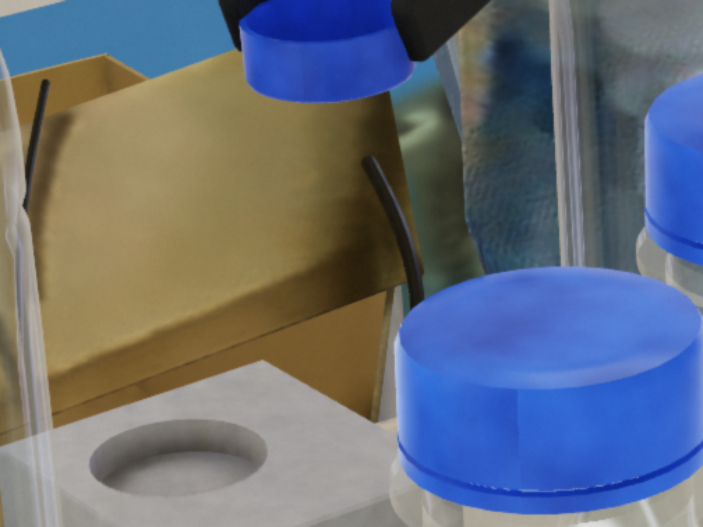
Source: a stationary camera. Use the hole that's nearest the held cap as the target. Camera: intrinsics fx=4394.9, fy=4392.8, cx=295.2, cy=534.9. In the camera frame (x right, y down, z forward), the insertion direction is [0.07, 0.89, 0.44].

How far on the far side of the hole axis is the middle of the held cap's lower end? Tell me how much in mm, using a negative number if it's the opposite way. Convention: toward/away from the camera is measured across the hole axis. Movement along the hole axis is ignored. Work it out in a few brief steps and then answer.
Leading end at [331, 77], hole at [178, 457]
Gap along the axis ≈ 72.0 mm
Pushed straight in, it lands at [358, 459]
Its miss has a component of 16.9 px to the near side
Scale that way ≈ 2.4 px/mm
Offset = 16.9 / 2.4 = 7.0 mm
Final answer: -7.0
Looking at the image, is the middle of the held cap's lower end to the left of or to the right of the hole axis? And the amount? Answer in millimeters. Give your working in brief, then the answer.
Leading end at [331, 77], hole at [178, 457]
Gap along the axis ≈ 72.0 mm
Pushed straight in, it lands at [358, 459]
Its miss has a component of 179.3 px right
Scale that way ≈ 5.62 px/mm
Offset = 179.3 / 5.62 = 31.9 mm
Final answer: 31.9 mm right
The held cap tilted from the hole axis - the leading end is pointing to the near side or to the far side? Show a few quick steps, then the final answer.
If it were straight, the held cap would be seen about 70° from end-on
It's seen about 71° from end-on
Its top leans 71 - 70 = 1° to the far side, so its leading end points to the near side
Final answer: near side
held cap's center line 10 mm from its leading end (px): [326, 21]
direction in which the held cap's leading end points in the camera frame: [0.08, 0.91, 0.41]
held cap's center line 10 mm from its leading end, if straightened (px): [327, 22]
